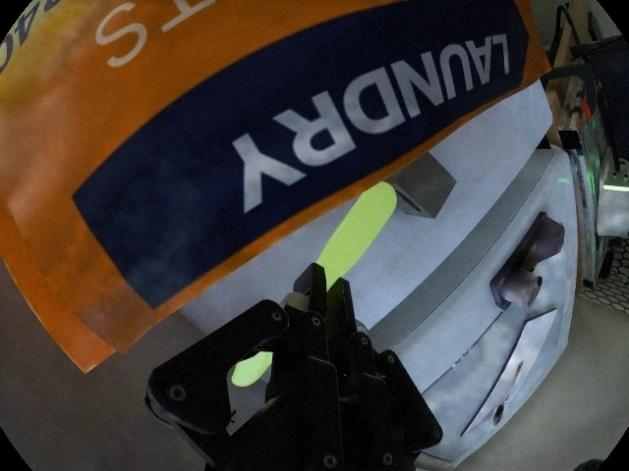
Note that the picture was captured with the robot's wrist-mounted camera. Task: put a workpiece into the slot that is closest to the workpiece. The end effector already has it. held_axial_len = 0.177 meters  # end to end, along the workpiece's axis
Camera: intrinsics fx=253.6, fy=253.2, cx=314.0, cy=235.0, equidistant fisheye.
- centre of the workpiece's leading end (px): x=390, y=185
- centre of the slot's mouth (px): x=408, y=201
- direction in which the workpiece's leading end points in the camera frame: [0.59, -0.80, -0.11]
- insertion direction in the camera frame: [0.58, -0.82, -0.04]
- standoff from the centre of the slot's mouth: 2 mm
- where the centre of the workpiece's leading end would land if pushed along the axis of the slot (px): x=392, y=182
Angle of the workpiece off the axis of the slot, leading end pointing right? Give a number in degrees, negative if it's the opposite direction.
2.3
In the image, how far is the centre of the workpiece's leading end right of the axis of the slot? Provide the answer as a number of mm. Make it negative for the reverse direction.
-14
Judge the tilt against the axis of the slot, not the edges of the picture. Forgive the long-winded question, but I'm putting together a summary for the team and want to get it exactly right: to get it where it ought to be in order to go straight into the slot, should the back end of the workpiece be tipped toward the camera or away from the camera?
Toward
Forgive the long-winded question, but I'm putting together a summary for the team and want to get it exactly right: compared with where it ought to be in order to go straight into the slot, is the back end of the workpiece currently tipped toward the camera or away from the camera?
Away
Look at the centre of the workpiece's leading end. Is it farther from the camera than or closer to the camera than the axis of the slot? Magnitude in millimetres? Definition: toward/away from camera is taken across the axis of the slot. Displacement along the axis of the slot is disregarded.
Can't tell exactly from this view: somewhere between 22 mm closer and 12 mm closer. A closer look or another angle would help.
